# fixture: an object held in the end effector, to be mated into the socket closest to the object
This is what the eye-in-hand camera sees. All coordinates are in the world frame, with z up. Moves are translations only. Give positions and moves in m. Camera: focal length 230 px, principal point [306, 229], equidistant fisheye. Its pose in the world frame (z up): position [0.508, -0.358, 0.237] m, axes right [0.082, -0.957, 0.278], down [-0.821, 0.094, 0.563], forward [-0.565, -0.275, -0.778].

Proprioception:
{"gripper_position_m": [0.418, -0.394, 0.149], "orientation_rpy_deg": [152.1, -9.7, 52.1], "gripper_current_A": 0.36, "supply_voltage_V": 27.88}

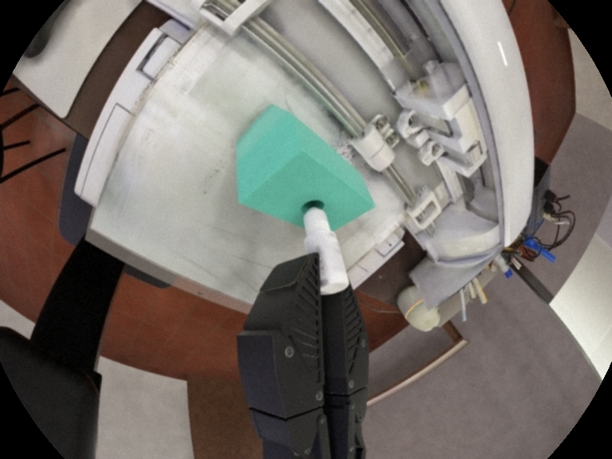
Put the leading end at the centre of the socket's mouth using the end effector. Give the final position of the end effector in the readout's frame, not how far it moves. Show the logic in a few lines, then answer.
Now at [0.418, -0.394, 0.149]
Move by [0.001, 0.000, -0.002]
x: 0.418 + 0.001 = 0.419
y: -0.394 + 0.000 = -0.394
z: 0.149 - 0.002 = 0.147
So: [0.419, -0.394, 0.147]
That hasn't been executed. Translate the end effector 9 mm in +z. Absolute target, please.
[0.418, -0.394, 0.158]
